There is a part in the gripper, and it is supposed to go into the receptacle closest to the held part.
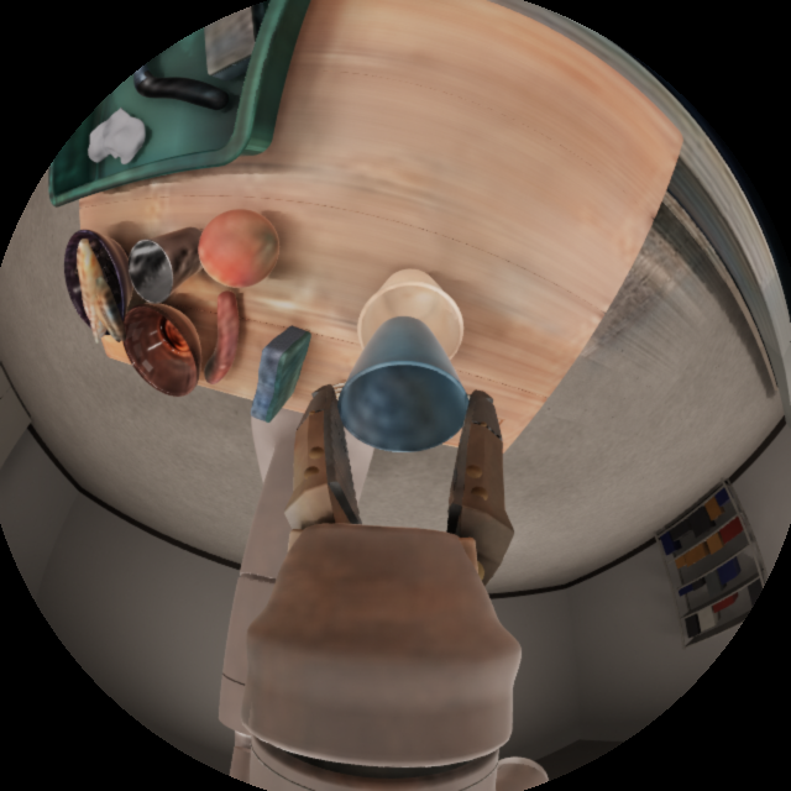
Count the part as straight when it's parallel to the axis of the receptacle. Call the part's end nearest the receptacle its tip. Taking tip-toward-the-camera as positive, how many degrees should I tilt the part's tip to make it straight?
-3 degrees
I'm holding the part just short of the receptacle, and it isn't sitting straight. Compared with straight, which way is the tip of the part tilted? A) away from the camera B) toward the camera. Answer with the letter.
B
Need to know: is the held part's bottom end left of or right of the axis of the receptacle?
Left
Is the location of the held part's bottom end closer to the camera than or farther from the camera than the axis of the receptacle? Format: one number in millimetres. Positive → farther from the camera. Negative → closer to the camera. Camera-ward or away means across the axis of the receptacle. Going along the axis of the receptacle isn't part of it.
5
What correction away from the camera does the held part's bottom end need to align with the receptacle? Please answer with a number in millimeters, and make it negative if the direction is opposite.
-5
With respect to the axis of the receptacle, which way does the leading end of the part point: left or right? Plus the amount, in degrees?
0°
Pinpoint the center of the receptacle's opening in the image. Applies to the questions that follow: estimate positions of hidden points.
(410, 333)
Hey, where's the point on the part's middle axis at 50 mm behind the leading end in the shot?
(403, 380)
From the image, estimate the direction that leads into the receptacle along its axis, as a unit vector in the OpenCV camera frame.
[0.03, -0.66, 0.75]
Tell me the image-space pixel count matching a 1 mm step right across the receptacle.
1.2
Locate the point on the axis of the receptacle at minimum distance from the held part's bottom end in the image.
(410, 335)
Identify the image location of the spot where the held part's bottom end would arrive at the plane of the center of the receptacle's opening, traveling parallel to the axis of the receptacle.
(403, 338)
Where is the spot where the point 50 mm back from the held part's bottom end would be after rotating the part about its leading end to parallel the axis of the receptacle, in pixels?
(402, 377)
